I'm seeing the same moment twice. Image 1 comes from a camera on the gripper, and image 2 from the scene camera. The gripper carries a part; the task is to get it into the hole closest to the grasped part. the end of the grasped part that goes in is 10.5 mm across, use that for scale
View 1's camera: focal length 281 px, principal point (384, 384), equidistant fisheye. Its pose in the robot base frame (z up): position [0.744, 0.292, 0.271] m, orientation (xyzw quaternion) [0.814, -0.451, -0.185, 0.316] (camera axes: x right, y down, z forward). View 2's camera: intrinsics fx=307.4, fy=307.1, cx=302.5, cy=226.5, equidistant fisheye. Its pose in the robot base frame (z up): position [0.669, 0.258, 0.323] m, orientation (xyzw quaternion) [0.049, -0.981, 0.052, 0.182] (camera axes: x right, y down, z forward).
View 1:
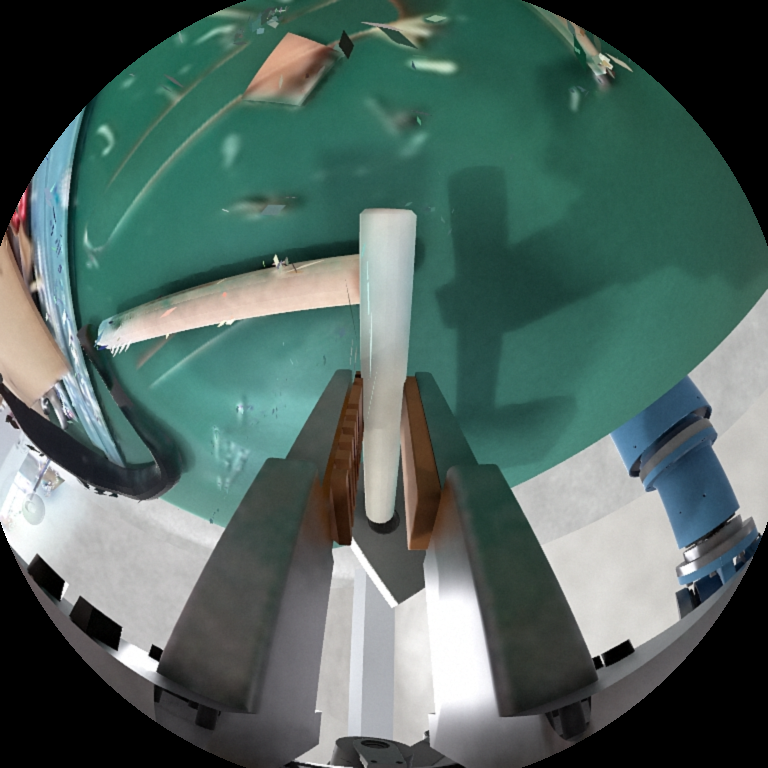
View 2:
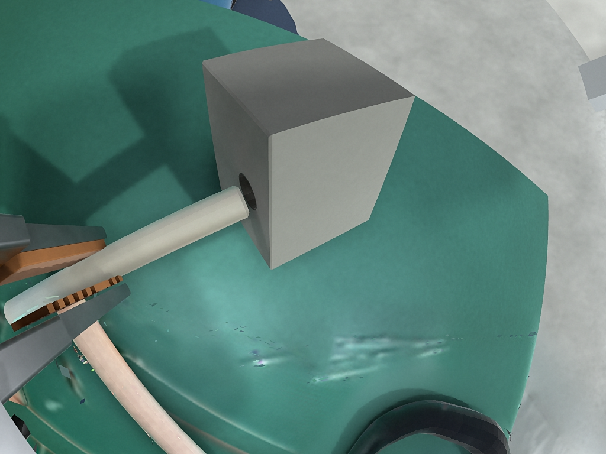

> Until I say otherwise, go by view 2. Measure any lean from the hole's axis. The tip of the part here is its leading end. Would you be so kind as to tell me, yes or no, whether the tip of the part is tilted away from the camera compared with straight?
No
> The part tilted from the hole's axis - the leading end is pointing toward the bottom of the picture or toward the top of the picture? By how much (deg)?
Up, 1°
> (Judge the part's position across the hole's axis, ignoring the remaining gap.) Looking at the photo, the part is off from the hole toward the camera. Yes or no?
No
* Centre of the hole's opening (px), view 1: (383, 519)
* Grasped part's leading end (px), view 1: (379, 512)
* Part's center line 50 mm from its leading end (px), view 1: (382, 411)
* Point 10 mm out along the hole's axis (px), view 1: (384, 510)
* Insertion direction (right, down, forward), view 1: [-0.02, 0.73, 0.68]
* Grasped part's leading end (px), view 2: (243, 200)
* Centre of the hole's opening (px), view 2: (247, 191)
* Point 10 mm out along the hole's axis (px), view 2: (216, 204)
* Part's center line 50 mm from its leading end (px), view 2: (103, 266)
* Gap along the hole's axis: 1.5 mm
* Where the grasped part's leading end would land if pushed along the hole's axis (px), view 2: (248, 198)
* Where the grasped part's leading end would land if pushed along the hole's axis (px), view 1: (379, 513)
